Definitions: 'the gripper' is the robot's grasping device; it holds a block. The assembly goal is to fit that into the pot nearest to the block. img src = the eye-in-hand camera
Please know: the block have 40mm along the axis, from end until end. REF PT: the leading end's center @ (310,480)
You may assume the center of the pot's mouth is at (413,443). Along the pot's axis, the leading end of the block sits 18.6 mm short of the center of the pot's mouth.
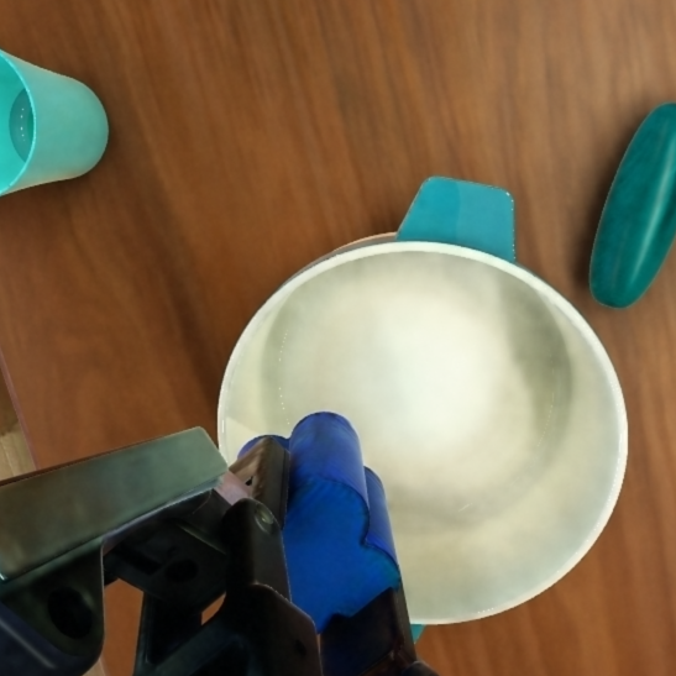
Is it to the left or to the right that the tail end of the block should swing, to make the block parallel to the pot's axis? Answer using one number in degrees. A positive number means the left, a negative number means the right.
6

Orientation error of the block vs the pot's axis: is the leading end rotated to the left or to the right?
left

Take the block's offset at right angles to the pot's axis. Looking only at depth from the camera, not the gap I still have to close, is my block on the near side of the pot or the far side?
It's on the far side.

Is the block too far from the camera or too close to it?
Too far from the camera, by 7.0 mm.

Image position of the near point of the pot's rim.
(436,250)

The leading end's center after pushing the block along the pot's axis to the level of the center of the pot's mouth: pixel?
(317,452)

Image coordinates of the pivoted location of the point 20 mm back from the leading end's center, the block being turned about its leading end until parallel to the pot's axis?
(300,516)
